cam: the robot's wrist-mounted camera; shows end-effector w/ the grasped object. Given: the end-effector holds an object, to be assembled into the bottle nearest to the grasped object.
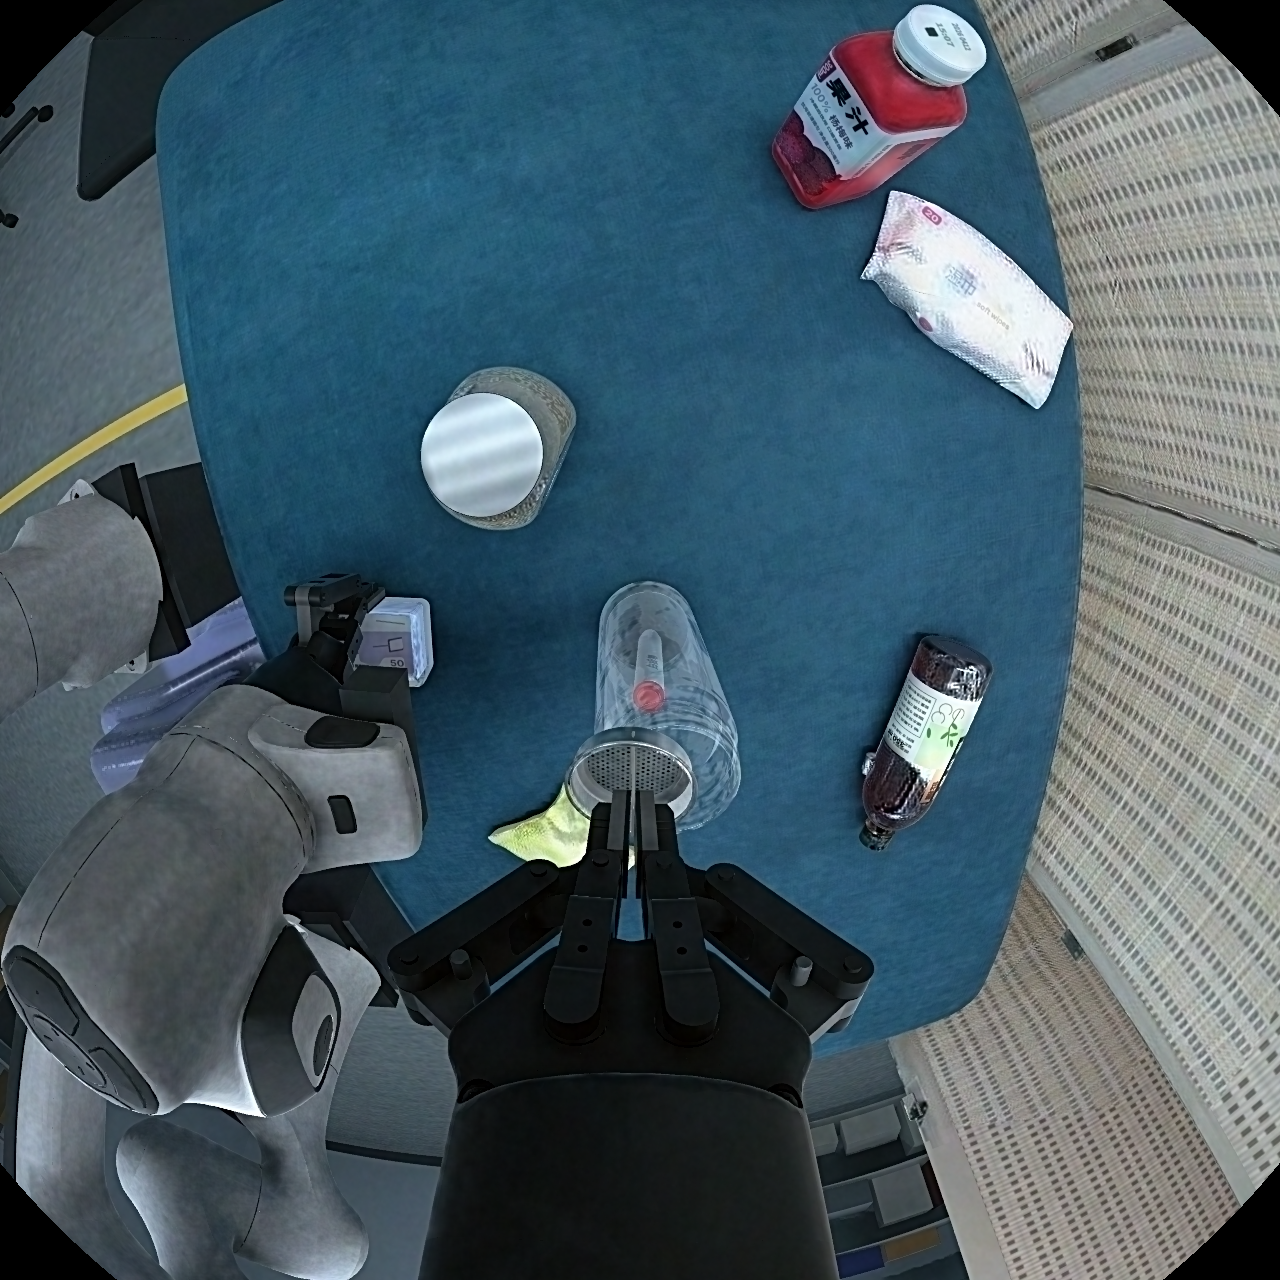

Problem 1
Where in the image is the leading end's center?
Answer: (633, 766)
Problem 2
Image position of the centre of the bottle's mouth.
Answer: (672, 783)
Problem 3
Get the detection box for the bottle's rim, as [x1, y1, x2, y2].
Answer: [608, 730, 734, 830]
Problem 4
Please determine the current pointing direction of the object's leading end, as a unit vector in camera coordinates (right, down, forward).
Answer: [0.06, -0.53, 0.85]
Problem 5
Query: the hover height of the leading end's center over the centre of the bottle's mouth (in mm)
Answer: 6
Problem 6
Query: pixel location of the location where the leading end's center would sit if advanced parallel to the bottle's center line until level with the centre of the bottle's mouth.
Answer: (632, 757)
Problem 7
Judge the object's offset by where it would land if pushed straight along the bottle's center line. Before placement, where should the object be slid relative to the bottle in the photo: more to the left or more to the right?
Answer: It should be slid more to the right.
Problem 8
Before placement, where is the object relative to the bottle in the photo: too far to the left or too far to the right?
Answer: It's too far to the left.
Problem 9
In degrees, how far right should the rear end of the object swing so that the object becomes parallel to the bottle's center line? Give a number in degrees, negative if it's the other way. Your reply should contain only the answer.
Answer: 7
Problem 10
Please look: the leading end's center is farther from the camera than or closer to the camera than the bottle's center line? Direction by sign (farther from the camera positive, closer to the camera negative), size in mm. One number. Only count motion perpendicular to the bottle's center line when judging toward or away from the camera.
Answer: -16
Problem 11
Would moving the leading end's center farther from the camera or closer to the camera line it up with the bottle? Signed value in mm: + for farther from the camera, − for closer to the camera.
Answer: 16
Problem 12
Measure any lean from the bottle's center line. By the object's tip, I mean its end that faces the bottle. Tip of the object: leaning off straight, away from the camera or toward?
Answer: Toward
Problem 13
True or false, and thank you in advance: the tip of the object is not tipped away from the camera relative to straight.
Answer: True
